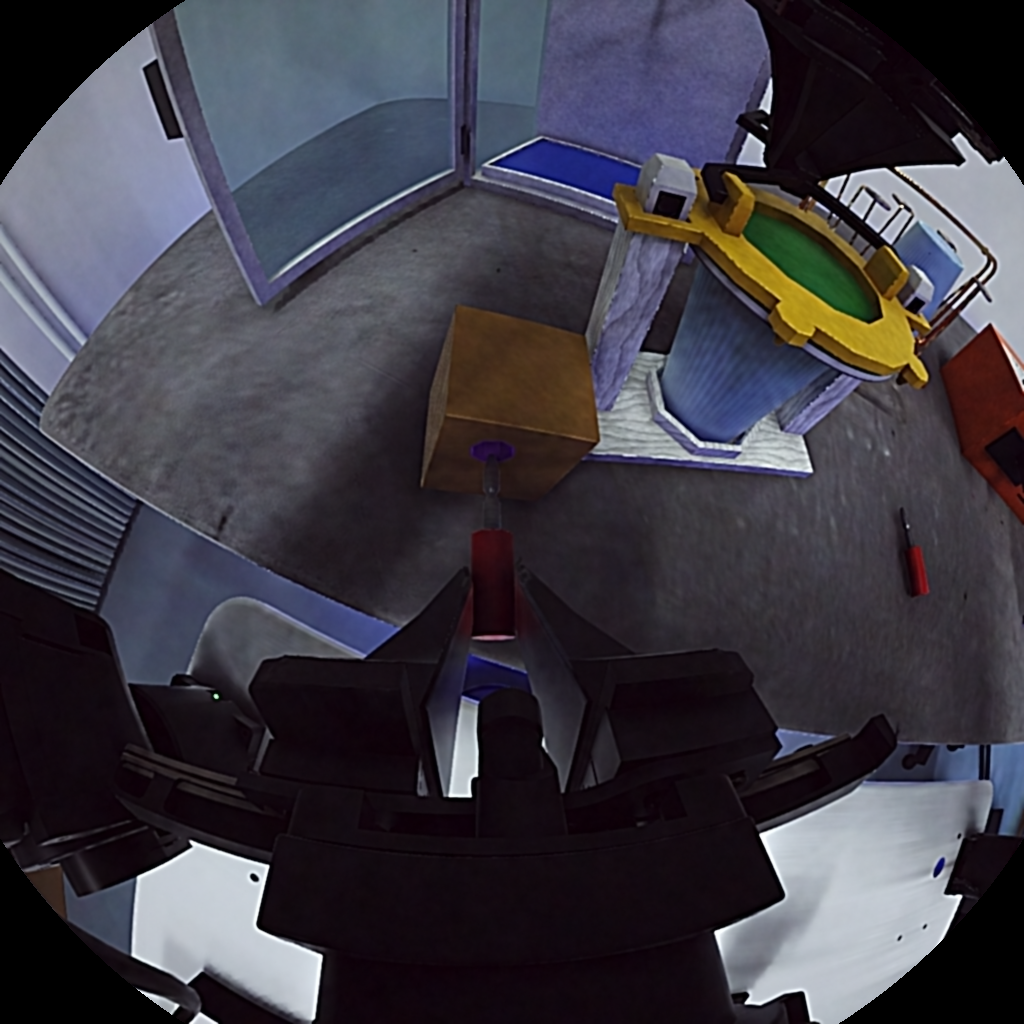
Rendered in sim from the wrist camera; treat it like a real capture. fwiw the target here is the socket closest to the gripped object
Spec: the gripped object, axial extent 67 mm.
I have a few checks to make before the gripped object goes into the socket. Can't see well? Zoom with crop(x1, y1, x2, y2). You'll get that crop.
crop(390, 410, 590, 610)
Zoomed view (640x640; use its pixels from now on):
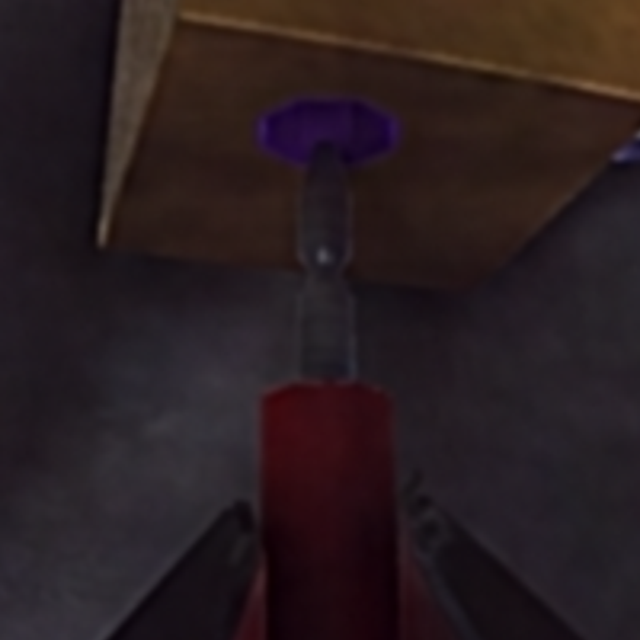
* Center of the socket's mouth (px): (328, 133)
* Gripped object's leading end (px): (324, 144)
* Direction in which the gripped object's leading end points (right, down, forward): [-0.03, -0.92, 0.39]
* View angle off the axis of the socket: 61 degrees
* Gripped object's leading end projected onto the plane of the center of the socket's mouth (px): (324, 126)
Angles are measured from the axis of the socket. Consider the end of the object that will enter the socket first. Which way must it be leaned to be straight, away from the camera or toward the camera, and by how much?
Toward the camera, 3°
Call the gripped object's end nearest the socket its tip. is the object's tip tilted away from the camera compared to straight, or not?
yes
